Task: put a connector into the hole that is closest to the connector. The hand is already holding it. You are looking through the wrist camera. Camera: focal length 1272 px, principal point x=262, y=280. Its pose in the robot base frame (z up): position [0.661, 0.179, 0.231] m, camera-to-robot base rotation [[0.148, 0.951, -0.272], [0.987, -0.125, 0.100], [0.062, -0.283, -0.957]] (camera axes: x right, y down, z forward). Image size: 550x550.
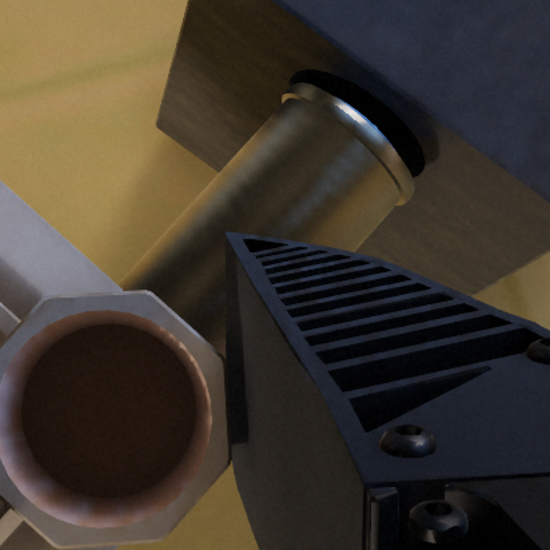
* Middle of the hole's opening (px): x=355, y=125
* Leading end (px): x=365, y=124
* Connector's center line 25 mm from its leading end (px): x=247, y=256
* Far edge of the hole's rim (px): x=337, y=150
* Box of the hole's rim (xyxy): [289, 69, 424, 178]
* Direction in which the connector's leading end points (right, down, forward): [0.66, -0.74, 0.12]
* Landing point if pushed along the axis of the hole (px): x=376, y=110
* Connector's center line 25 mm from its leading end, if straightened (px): x=264, y=264
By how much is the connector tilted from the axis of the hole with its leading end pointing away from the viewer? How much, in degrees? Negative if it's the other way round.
-8
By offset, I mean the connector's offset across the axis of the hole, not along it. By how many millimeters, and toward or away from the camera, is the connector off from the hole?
8.4 mm toward the camera.
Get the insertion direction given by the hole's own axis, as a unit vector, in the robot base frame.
[-0.73, 0.68, 0.00]
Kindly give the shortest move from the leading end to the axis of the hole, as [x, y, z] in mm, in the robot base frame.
[-1.4, -1.5, -8.2]
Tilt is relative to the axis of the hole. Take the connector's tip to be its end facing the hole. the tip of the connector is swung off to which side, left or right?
right
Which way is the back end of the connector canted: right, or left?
It's canted left.
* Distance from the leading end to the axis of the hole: 8.5 mm
